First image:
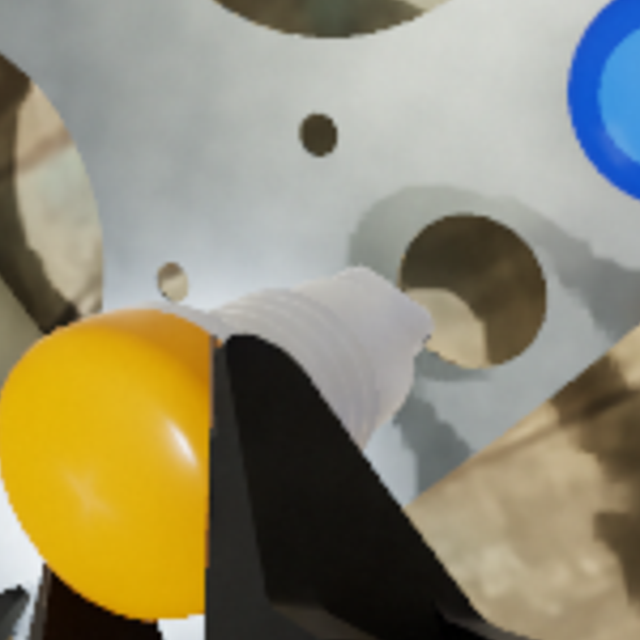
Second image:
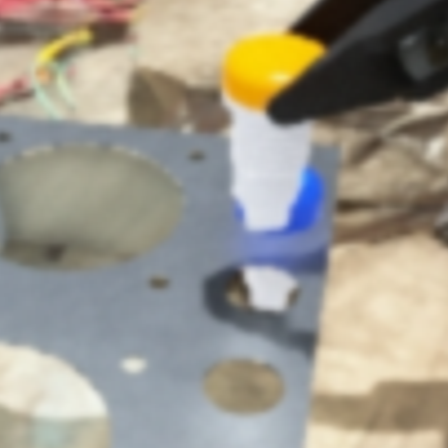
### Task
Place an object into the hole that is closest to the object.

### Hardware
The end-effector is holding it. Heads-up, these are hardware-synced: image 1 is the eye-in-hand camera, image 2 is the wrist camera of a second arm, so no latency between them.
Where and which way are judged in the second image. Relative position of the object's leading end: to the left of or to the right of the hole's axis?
Left
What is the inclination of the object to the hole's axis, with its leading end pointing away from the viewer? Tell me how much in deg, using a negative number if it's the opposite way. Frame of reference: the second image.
0
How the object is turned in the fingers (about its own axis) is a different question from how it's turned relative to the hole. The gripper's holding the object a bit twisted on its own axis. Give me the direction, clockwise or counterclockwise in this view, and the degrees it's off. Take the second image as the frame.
Counterclockwise, 11°
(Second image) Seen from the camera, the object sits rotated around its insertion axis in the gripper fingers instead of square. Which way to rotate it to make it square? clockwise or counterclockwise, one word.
clockwise
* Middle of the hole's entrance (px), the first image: (470,292)
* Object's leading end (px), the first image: (376,332)
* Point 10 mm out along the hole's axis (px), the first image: (439,311)
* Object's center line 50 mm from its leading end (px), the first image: (93,491)
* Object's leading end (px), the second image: (263,217)
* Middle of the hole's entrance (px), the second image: (262,288)
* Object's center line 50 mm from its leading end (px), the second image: (279,51)
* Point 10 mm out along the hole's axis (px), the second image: (264,261)
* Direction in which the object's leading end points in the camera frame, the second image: [0.02, 0.74, 0.67]
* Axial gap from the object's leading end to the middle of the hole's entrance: 25.3 mm
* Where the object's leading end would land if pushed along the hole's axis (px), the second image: (257,287)
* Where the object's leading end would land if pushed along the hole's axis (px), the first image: (464,282)
